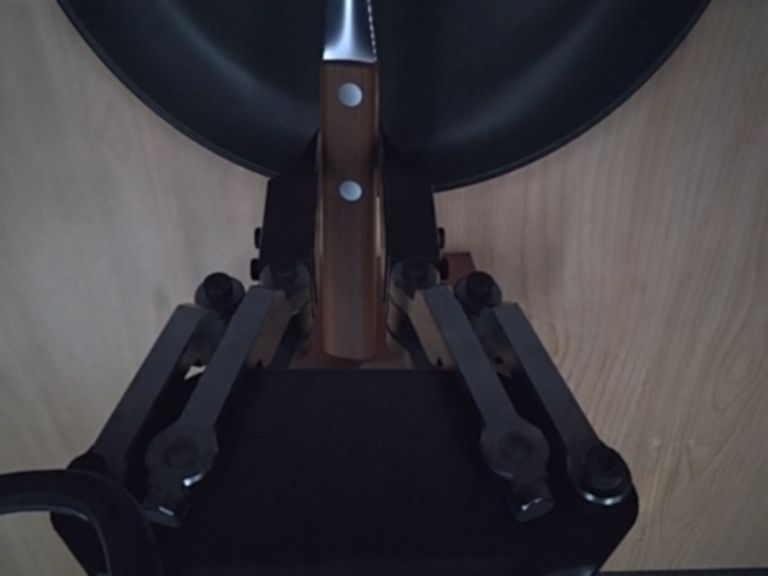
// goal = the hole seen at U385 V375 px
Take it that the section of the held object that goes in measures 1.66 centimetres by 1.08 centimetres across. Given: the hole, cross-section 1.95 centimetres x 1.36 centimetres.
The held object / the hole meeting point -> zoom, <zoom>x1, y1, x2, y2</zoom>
<zoom>230, 150, 470, 390</zoom>
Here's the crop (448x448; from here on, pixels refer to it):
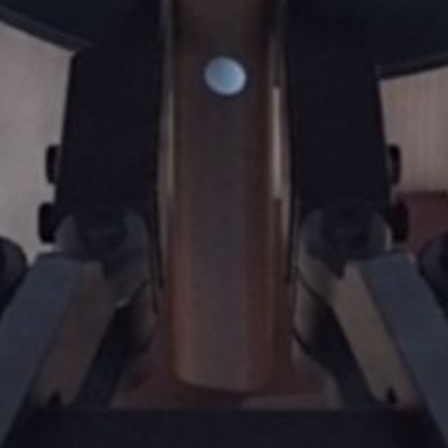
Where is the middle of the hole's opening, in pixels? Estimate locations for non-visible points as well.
(290, 420)
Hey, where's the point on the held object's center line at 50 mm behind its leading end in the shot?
(223, 134)
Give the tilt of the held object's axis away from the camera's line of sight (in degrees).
47°
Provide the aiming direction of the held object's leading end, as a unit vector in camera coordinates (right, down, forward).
[-0.03, 0.79, 0.61]
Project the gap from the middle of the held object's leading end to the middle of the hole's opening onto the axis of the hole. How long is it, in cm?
1.2 cm
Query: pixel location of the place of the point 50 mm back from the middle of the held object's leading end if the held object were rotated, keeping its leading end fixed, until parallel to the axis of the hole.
(222, 133)
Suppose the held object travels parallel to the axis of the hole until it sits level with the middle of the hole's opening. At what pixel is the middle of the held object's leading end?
(224, 419)
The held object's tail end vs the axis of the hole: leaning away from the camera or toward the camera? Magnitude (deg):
0°
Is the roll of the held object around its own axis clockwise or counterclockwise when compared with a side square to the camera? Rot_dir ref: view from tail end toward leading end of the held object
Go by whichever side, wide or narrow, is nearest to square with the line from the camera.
clockwise
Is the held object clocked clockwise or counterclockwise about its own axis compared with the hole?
clockwise
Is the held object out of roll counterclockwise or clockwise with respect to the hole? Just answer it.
clockwise
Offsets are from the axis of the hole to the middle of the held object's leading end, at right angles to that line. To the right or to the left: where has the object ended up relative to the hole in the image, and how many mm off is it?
To the left, 12 mm
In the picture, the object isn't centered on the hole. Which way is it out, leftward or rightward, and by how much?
Leftward, 12 mm
